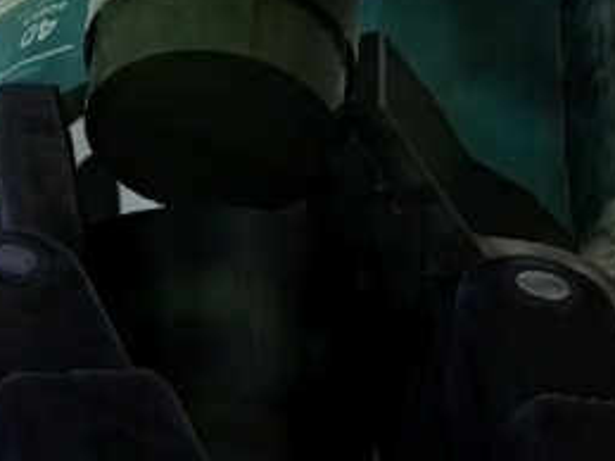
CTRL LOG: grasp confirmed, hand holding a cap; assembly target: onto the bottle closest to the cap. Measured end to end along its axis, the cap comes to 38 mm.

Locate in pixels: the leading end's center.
[198, 267]
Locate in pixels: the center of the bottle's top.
[209, 137]
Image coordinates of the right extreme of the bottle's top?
[341, 154]
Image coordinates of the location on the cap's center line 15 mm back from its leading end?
[207, 418]
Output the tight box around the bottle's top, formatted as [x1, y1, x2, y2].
[82, 50, 341, 217]
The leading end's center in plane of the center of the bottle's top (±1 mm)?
no
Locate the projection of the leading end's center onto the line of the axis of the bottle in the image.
[198, 254]
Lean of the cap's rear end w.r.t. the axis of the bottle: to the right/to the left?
right
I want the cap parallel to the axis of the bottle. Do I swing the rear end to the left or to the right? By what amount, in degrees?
left, 8 degrees
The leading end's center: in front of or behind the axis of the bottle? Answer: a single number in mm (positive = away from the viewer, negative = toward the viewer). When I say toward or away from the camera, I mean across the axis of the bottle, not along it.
2
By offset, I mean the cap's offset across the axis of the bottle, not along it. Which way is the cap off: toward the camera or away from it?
Away from the camera, 2 mm.
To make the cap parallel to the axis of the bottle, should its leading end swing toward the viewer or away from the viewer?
away
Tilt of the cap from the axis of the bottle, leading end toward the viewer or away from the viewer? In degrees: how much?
toward, 14 degrees
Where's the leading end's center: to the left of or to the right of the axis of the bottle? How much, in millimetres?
0 mm
